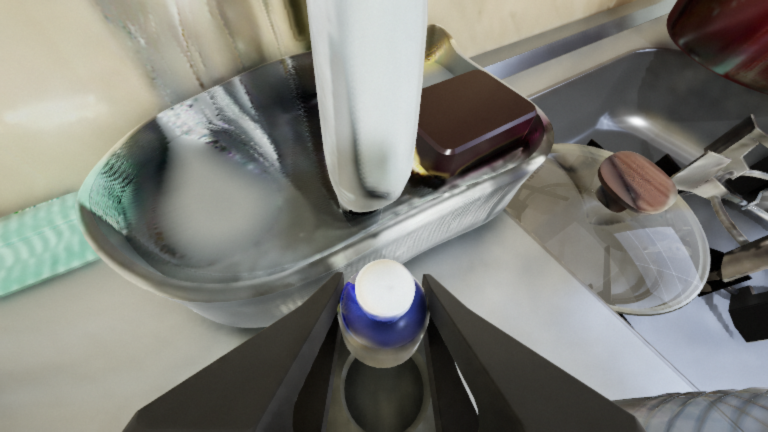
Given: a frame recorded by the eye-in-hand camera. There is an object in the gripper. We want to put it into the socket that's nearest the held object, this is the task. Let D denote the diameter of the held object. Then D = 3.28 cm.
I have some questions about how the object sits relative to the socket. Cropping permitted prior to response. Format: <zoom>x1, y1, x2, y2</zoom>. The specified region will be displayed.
<zoom>220, 162, 490, 432</zoom>
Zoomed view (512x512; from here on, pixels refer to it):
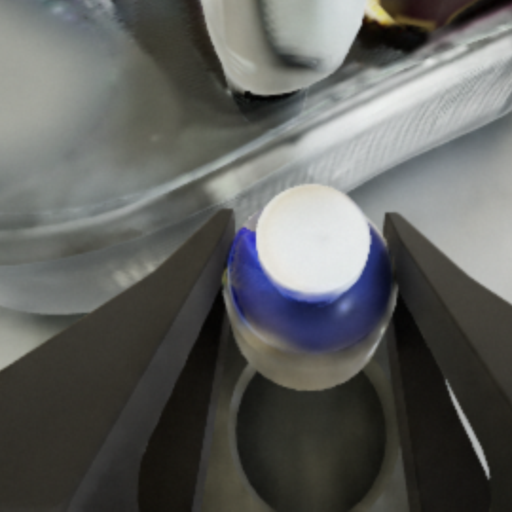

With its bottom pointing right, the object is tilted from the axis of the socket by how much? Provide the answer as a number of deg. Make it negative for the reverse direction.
-0.7

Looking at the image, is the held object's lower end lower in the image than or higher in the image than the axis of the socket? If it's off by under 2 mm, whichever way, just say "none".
higher

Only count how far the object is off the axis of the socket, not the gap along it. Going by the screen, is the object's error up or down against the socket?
The error is up on the screen.

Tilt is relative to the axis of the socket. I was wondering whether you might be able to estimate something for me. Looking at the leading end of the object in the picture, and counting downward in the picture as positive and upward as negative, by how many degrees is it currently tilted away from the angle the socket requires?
+4.5°

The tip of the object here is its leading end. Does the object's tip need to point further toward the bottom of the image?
No
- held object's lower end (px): (307, 303)
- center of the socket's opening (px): (314, 420)
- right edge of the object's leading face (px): (385, 304)
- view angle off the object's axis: 18.3 deg
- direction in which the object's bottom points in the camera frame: [-0.05, 0.62, 0.78]

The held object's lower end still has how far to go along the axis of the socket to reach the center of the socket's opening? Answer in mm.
Hard to tell from nearly end-on: roughly 10 to 25 mm. A look from the side would help.
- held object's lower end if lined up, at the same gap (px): (318, 413)
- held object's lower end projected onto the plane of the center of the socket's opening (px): (305, 324)
